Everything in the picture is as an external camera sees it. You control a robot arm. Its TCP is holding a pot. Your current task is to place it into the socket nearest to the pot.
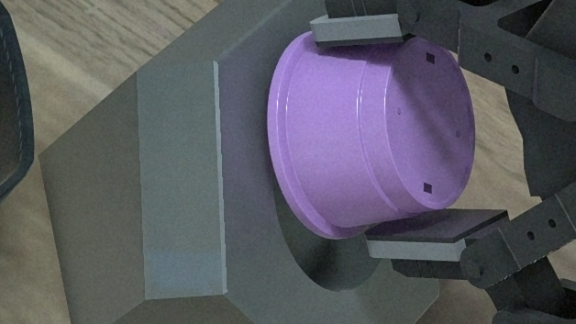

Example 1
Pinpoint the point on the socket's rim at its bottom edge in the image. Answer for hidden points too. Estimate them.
(346, 291)
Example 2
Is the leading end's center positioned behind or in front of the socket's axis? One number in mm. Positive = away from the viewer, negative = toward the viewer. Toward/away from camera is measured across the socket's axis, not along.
-8
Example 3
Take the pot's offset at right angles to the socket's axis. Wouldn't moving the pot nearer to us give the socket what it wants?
No
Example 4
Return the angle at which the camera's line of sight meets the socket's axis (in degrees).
56 degrees
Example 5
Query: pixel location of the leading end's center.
(326, 135)
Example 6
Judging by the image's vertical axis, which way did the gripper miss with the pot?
Up
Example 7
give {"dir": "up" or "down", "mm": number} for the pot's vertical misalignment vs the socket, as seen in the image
{"dir": "up", "mm": 14}
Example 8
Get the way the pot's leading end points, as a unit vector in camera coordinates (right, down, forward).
[-0.84, 0.07, 0.53]
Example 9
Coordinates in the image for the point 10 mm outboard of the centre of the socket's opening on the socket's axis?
(364, 182)
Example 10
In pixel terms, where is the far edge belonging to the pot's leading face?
(381, 130)
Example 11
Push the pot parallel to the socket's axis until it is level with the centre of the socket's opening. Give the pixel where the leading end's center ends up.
(313, 136)
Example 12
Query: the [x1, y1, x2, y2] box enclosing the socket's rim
[272, 78, 393, 291]
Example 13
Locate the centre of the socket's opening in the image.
(335, 185)
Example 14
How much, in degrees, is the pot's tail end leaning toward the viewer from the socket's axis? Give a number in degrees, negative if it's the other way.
-1
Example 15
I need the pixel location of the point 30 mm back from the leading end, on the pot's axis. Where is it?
(418, 124)
